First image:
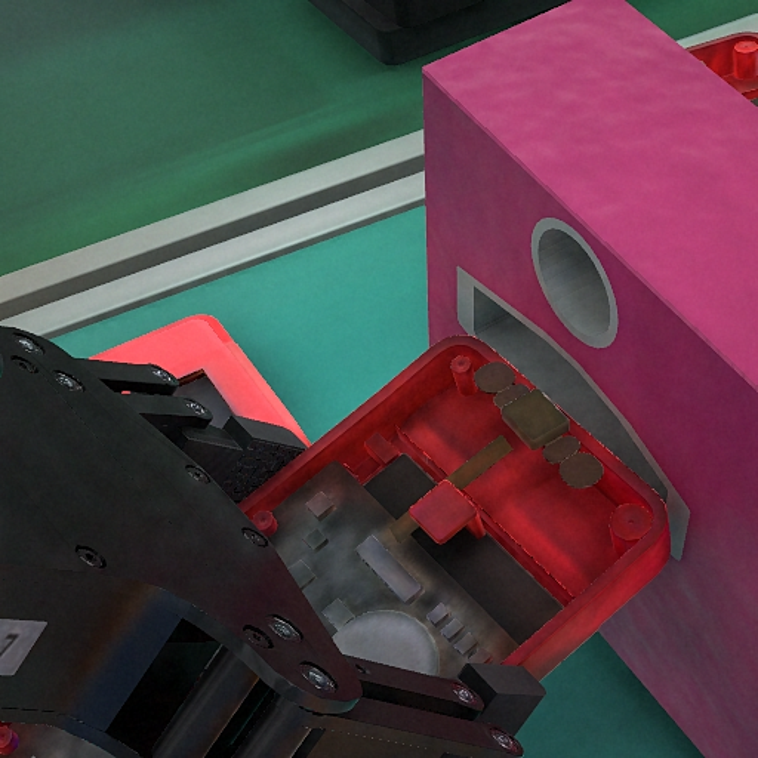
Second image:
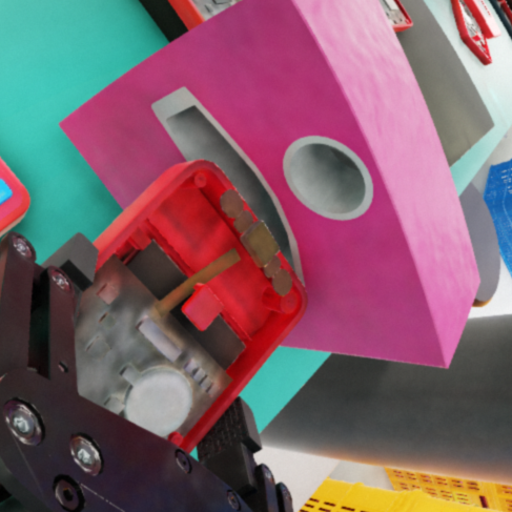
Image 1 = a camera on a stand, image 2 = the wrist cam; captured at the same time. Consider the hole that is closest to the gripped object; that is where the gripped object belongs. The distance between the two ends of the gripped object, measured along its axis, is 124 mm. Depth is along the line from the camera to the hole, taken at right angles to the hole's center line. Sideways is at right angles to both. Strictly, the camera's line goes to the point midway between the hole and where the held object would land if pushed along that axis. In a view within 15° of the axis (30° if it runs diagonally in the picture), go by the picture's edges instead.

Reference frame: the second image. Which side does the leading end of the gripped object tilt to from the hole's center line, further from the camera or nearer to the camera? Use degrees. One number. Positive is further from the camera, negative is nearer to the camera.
-13
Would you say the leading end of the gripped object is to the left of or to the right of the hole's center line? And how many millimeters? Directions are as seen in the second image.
right, 11.1 mm
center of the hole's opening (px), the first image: [564, 395]
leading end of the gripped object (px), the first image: [570, 425]
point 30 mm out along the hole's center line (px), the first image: [438, 463]
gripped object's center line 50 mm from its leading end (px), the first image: [370, 593]
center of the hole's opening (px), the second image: [240, 195]
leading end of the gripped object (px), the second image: [258, 230]
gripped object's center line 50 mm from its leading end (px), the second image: [147, 356]
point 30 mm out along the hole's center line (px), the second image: [183, 256]
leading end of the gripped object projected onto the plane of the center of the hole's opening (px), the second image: [268, 218]
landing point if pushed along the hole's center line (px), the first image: [596, 410]
